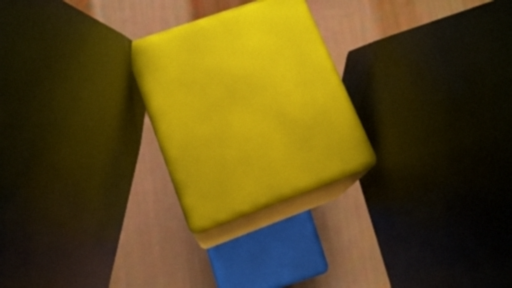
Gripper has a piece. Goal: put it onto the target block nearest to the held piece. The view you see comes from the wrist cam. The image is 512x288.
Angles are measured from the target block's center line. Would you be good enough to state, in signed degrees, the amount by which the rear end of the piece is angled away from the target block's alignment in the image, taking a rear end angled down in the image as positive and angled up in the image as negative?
-5°
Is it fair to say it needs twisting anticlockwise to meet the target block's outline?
No
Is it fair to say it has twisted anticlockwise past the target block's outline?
Yes
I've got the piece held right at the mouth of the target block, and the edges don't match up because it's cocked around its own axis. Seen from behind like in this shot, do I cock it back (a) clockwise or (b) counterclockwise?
a
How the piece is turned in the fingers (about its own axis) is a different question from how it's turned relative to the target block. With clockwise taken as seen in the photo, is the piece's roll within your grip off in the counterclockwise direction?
Yes
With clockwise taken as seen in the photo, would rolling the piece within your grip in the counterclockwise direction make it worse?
Yes
